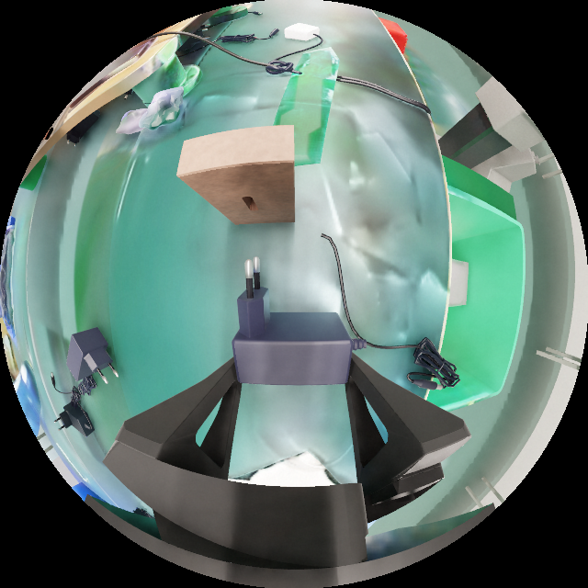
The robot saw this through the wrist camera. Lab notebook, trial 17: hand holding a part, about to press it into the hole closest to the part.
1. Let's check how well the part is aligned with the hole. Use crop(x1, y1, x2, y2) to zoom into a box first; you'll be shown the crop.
crop(70, 110, 370, 410)
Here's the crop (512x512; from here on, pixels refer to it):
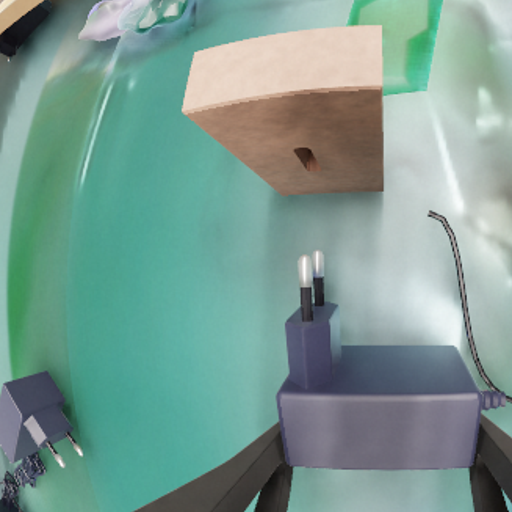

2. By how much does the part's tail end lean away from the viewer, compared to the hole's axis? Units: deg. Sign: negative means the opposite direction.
10

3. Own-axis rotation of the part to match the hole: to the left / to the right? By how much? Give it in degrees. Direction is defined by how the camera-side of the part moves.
0°

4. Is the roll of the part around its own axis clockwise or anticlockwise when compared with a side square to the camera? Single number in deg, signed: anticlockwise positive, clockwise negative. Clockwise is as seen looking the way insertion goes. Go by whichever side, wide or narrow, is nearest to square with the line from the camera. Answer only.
12
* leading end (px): [311, 252]
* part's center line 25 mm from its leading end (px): [315, 330]
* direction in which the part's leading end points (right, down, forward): [0.00, -0.97, -0.26]
